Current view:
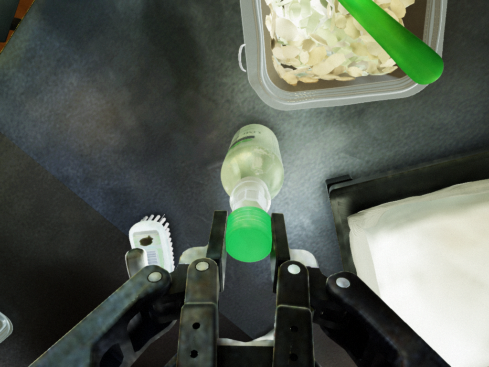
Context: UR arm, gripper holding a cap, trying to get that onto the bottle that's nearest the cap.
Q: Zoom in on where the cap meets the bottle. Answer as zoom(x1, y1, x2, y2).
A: zoom(200, 180, 300, 280)
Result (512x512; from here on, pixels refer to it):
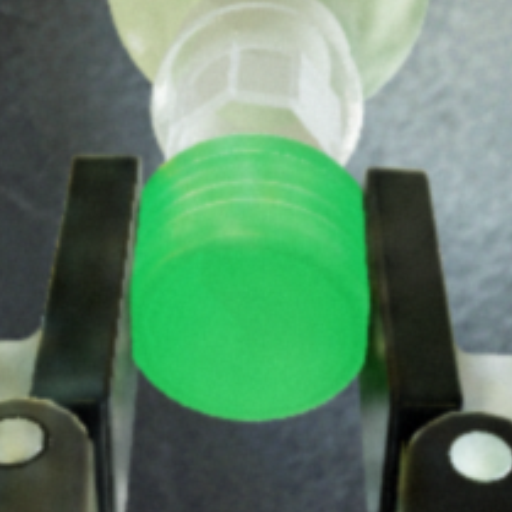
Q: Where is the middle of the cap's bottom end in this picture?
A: x=253, y=221
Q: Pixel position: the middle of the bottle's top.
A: x=251, y=171
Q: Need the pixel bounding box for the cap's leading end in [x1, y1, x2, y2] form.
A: [137, 124, 370, 312]
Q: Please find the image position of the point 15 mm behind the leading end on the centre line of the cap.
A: x=248, y=313
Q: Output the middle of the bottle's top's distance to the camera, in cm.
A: 18.0 cm
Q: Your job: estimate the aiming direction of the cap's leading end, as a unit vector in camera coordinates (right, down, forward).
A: [0.05, -0.50, 0.86]
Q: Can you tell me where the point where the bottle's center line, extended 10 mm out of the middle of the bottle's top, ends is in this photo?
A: x=247, y=213
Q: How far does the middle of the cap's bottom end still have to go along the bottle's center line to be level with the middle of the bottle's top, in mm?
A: 5 mm
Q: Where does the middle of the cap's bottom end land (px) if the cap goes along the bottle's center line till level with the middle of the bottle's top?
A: x=255, y=201
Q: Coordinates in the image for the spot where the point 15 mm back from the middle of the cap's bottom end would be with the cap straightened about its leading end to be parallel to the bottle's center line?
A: x=248, y=291
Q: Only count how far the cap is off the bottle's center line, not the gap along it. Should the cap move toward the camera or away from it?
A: toward
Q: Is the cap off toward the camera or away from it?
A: away
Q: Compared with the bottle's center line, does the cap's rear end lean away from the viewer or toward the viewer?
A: away
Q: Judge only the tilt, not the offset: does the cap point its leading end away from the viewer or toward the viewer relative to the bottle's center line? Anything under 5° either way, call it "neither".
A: toward
